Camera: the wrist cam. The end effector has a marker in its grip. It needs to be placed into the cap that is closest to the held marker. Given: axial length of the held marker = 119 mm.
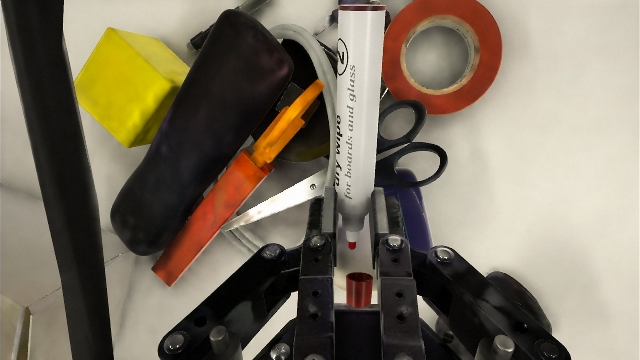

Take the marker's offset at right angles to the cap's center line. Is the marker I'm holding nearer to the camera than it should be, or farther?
It's nearer than it should be.
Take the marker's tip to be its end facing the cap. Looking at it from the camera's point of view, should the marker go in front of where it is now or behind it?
behind
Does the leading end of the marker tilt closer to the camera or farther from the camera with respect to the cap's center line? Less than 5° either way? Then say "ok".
Farther
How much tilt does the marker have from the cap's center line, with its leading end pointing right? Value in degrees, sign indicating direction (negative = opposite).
-1
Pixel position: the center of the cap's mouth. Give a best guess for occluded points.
(359, 276)
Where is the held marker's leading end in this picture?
(351, 248)
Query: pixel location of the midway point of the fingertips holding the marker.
(353, 200)
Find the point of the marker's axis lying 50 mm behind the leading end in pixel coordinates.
(355, 162)
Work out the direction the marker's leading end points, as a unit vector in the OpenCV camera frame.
[0.00, 0.90, 0.43]
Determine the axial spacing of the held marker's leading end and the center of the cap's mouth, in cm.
1.65 cm
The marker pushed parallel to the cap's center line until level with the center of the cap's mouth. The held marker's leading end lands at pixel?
(350, 278)
